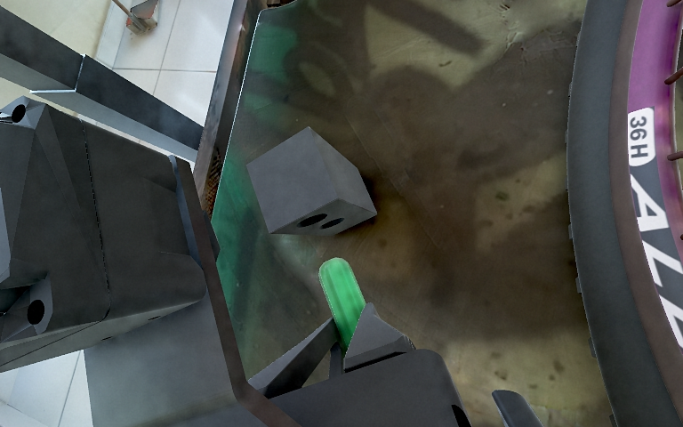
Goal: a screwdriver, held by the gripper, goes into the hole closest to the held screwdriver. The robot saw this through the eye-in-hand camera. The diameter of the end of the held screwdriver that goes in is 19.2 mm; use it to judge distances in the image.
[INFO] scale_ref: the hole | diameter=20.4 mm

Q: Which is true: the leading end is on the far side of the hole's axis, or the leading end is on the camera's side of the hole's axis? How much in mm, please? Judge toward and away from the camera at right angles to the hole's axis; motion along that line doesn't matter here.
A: Unclear from this view: probably between 13 mm to the camera's side and 1 mm to the camera's side. I'd look again from closer, or from another side.
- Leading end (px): (329, 259)
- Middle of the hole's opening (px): (312, 220)
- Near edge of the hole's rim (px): (310, 216)
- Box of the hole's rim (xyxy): [296, 213, 327, 227]
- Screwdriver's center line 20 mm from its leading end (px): (342, 292)
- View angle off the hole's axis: 76 deg
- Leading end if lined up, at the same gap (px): (327, 261)
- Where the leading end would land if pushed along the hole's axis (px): (313, 217)
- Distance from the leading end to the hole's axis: 6 mm
